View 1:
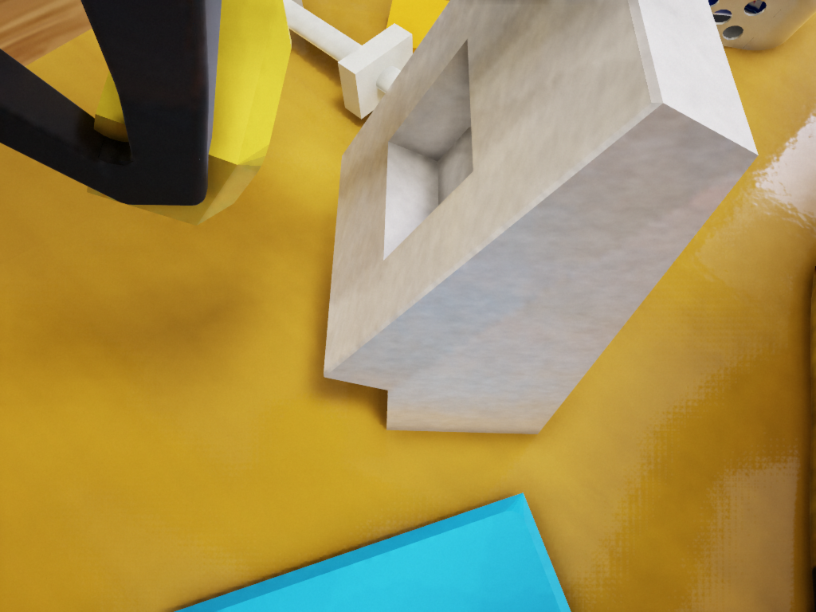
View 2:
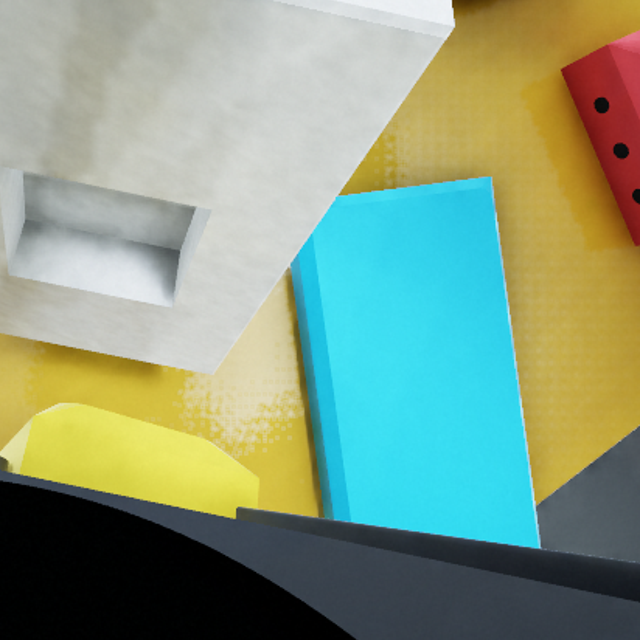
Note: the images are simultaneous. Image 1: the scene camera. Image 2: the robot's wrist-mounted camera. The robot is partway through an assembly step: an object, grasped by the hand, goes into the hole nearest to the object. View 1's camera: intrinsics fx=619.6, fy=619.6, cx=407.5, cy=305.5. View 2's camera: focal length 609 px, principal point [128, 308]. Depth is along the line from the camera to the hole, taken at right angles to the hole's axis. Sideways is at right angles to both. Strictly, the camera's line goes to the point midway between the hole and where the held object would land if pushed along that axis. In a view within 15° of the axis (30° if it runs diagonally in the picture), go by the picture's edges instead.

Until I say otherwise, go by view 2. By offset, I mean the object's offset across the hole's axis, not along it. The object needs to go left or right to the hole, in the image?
Left
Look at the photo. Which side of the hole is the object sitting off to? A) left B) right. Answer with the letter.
B
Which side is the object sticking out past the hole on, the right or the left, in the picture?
right
